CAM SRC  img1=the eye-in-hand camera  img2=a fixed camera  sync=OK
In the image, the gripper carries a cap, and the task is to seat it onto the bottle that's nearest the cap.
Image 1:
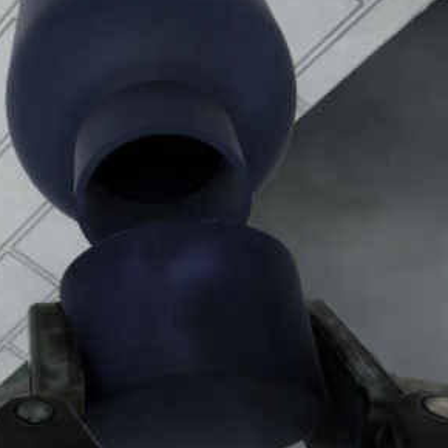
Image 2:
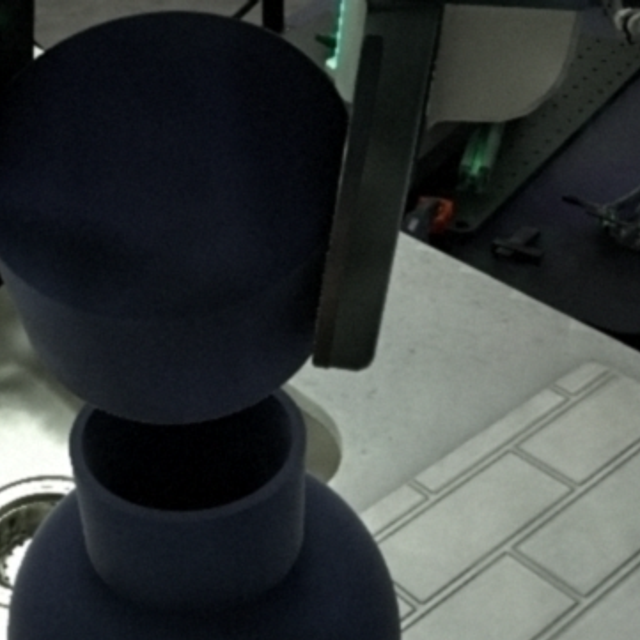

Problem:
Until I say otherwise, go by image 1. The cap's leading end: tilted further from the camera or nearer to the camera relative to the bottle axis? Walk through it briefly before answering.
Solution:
If it were straight, the cap would be seen about 37° from end-on
It's seen about 61° from end-on
Its tail end leans 61 - 37 = 24° further from the camera, so its leading end points nearer to the camera
Answer: Nearer

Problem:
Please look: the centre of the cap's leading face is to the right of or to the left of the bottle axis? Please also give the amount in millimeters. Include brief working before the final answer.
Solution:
Leading end at (175, 281), bottle at (162, 203)
Gap along the axis ≈ 27.3 mm
Pushed straight on, it lands at (163, 202)
Its miss has a component of 1.1 px to the right
Scale that way ≈ 4.88 px/mm
Offset = 1.1 / 4.88 = 0.2 mm
Answer: 0.2 mm right

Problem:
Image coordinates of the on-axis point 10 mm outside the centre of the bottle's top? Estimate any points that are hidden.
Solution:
(166, 229)

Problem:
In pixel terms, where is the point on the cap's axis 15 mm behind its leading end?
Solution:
(186, 357)

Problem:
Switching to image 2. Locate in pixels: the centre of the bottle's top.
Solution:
(186, 434)

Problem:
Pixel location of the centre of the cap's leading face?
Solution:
(176, 284)

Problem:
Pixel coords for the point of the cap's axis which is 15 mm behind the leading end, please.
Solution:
(167, 216)

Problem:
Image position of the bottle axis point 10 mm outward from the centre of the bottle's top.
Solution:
(182, 384)

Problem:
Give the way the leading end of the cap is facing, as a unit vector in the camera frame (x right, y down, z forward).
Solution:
[0.11, 0.41, 0.90]

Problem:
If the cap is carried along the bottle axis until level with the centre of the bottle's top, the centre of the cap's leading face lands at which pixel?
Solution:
(187, 433)

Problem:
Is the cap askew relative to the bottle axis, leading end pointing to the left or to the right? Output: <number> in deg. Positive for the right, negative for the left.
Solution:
2

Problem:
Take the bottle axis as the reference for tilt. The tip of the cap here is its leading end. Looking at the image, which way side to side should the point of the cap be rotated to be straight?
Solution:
Left
